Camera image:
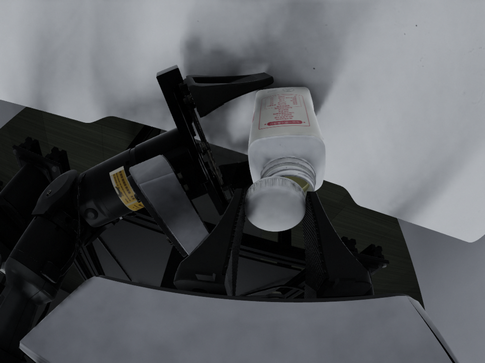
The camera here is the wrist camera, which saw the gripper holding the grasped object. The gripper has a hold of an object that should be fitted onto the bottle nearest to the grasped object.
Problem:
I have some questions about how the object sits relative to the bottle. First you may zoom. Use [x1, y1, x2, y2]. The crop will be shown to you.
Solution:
[190, 110, 340, 260]
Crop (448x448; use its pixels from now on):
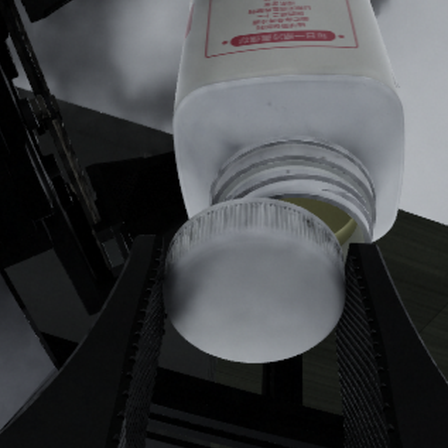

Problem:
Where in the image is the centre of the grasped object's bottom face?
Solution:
[254, 269]

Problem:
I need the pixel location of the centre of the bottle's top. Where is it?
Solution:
[294, 251]

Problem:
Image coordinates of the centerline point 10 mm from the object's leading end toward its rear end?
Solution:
[254, 300]

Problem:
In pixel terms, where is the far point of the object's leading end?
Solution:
[256, 331]

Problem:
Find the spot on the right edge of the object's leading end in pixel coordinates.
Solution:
[343, 268]

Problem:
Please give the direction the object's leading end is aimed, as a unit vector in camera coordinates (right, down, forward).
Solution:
[0.11, -0.60, 0.79]

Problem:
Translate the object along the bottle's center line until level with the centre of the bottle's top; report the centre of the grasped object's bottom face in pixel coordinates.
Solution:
[255, 251]

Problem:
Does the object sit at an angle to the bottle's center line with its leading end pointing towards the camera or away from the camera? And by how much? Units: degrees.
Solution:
6° away

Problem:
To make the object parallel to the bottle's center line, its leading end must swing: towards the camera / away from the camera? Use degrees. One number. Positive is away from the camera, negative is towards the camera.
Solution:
-6
